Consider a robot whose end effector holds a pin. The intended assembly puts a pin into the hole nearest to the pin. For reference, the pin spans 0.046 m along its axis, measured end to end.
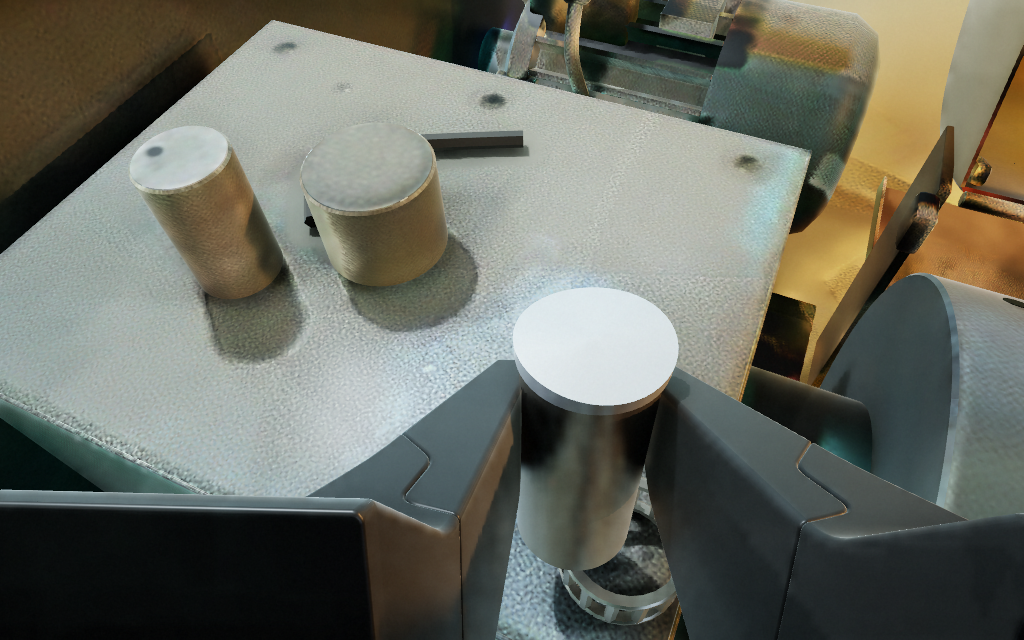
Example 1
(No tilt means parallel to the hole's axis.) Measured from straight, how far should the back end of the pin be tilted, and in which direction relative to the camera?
11°, toward the camera
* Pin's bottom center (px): (572, 518)
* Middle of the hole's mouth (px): (626, 537)
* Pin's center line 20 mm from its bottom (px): (580, 453)
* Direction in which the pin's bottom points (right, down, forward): [0.00, 0.72, 0.69]
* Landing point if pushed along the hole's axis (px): (571, 527)
